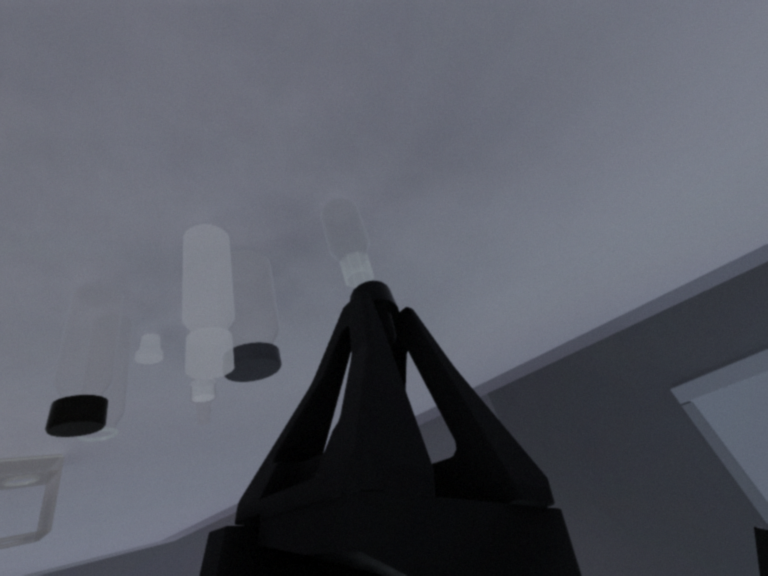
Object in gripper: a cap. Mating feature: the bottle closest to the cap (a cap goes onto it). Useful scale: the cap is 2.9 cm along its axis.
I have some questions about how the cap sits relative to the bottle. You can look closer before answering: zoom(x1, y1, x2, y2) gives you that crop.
zoom(310, 230, 410, 330)
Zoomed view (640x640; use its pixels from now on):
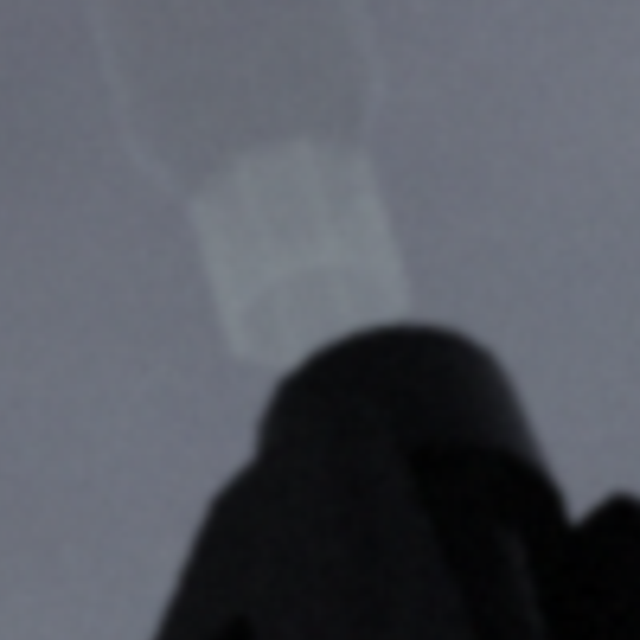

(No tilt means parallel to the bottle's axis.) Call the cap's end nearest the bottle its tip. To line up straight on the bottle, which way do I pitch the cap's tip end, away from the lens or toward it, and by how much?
Toward the lens, 21°

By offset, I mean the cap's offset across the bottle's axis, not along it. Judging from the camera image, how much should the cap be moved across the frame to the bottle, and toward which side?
2.3 mm toward the left

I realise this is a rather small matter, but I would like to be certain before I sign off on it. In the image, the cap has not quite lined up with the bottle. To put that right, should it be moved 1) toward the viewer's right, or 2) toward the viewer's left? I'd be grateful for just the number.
2

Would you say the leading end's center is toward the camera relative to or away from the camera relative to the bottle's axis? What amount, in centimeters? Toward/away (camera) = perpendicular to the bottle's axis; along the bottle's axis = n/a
Toward, 0.02 cm
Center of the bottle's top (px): [316, 312]
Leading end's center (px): [388, 434]
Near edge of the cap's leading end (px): [355, 329]
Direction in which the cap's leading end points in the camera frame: [-0.23, -0.57, 0.79]
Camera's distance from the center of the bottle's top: 16.1 cm
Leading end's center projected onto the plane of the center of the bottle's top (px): [346, 301]
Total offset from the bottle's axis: 0.23 cm
